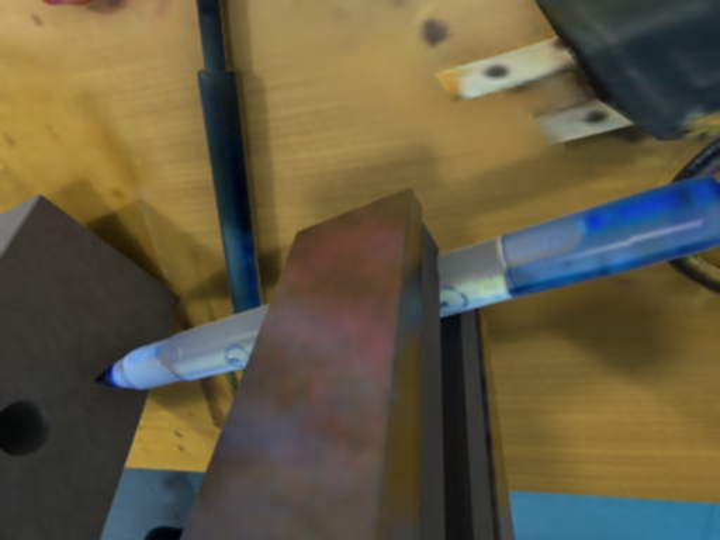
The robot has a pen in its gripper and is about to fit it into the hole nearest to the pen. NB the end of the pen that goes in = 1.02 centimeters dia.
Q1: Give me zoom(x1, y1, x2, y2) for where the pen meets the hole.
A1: zoom(0, 280, 250, 530)
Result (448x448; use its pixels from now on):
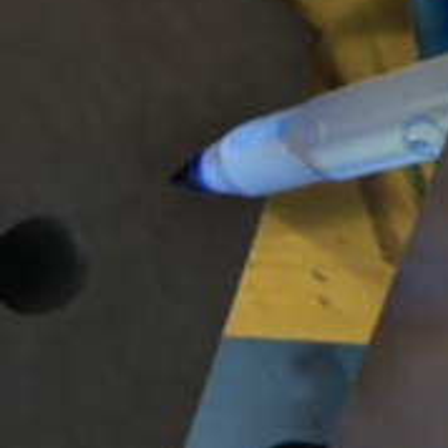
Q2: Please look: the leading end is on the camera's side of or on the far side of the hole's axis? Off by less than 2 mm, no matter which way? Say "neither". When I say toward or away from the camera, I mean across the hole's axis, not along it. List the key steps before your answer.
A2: Leading end at x=170, y=182, hole at x=42, y=264
Gap along the axis ≈ 3.9 mm
Pushed straight in, it lands at x=150, y=187
Its miss has a component of 120.1 px away from the camera
Scale that way ≈ 8.15 px/mm
Offset = 120.1 / 8.15 = 14.7 mm
So: far side
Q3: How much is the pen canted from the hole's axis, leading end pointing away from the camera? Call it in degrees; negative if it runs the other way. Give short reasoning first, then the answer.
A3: Leading end at x=170, y=182
30 mm back along its center line: x=341, y=134
If it were straight, that would be at x=344, y=134
The difference has a component of 2.8 px towards the camera
At about 6.45 px/mm, that's 2.8 / 6.45 = 0.4 mm
Its tail end leans asin(0.4 / 30) = 1° that way, so its leading end points away from the camera
So: 1
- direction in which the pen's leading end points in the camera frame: [-0.87, 0.27, 0.42]
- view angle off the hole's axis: 31°
